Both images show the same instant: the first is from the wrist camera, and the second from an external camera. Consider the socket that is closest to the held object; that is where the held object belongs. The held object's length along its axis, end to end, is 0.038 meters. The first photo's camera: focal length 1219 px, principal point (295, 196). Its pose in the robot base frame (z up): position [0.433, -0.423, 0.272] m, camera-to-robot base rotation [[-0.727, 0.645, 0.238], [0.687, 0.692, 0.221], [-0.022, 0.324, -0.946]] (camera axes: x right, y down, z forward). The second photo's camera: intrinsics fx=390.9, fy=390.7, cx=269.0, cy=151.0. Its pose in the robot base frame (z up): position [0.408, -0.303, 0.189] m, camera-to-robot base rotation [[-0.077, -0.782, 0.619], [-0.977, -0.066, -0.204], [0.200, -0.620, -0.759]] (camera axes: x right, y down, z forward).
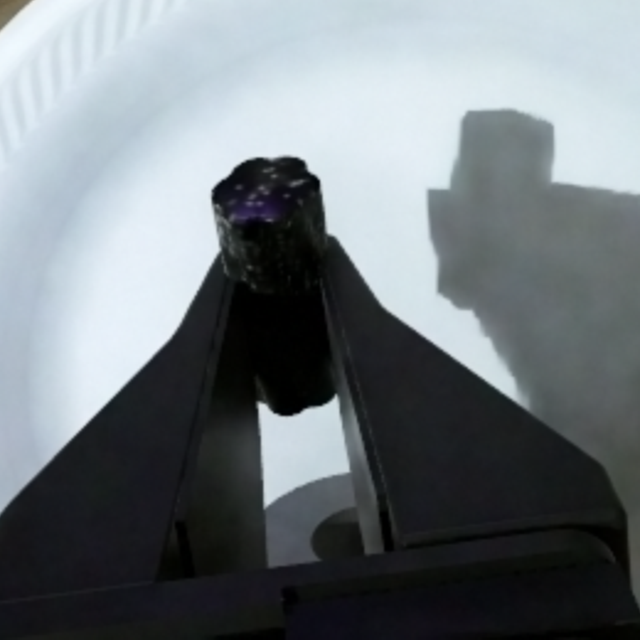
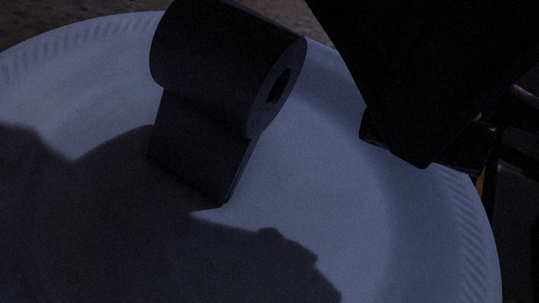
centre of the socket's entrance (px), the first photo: (359, 535)
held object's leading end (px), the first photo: (297, 380)
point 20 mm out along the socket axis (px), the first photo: (345, 429)
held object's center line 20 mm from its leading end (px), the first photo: (281, 283)
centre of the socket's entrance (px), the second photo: (277, 90)
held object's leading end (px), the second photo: (366, 118)
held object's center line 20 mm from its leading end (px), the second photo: (426, 135)
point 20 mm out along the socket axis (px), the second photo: (327, 118)
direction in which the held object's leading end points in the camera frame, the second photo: [-0.85, -0.30, 0.43]
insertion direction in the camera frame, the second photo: [-0.84, -0.51, 0.20]
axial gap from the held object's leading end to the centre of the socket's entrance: 31.3 mm
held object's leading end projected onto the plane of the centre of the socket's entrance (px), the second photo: (288, 75)
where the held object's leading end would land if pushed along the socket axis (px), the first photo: (322, 549)
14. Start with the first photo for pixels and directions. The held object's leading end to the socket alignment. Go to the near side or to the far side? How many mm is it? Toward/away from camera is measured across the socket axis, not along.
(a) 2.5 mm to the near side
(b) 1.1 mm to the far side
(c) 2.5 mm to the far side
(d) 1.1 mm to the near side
c
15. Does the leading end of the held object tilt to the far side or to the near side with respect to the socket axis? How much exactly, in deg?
18° to the far side
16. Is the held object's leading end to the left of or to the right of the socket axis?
left
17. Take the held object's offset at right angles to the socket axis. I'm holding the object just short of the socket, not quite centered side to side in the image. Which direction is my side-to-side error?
Leftward.
